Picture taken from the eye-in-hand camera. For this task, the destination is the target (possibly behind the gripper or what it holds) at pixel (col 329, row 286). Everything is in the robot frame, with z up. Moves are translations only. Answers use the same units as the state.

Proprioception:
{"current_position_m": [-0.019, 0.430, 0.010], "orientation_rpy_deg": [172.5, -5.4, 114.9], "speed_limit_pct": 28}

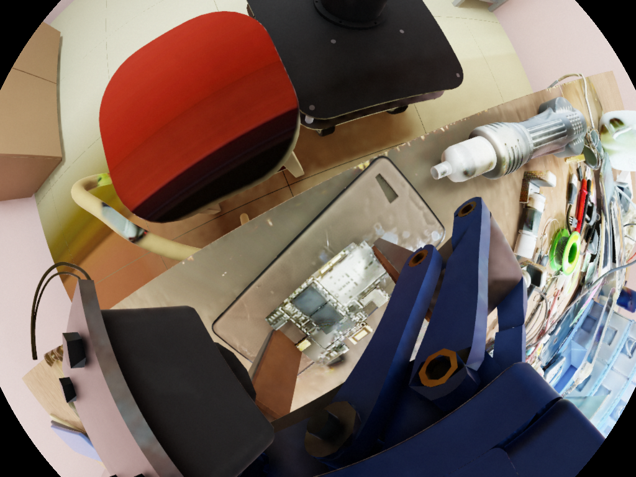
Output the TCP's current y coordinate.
0.430
